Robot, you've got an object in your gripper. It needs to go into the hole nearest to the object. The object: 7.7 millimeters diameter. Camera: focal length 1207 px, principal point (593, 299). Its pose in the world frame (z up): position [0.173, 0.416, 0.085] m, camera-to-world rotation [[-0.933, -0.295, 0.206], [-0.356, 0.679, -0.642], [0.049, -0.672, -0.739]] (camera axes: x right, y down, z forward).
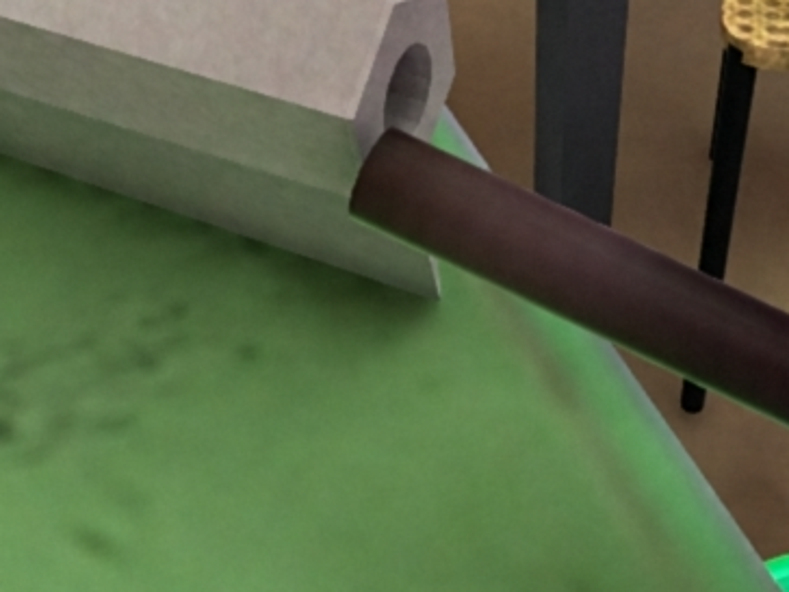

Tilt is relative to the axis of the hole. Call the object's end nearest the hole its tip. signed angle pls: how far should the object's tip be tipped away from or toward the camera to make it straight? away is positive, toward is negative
+8°

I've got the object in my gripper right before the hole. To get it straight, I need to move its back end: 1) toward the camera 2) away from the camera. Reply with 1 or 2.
1

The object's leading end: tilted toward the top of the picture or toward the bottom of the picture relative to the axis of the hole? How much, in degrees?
up, 9 deg

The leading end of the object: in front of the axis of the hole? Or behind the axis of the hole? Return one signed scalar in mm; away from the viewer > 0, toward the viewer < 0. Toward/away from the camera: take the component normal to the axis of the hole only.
-7

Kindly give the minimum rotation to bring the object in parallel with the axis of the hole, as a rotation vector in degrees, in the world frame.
[0, 12, 0]

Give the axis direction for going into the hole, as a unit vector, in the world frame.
[1.00, 0.00, 0.00]

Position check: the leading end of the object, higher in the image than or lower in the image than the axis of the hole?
lower

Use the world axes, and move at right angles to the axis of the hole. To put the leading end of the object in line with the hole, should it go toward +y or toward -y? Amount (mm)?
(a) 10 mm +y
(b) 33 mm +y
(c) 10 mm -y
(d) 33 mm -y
c

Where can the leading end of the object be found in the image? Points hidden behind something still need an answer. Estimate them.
(373, 172)

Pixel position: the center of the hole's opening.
(408, 94)

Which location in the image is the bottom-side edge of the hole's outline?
(393, 146)

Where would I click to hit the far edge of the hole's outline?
(427, 101)

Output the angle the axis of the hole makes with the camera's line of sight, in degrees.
67 deg

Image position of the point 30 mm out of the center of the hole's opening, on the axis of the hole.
(766, 197)

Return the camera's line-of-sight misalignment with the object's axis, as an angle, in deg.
75 deg

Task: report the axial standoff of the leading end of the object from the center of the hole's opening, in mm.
2 mm

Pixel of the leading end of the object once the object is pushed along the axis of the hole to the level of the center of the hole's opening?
(350, 165)

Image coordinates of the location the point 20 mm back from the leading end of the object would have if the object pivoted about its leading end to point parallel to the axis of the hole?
(623, 248)
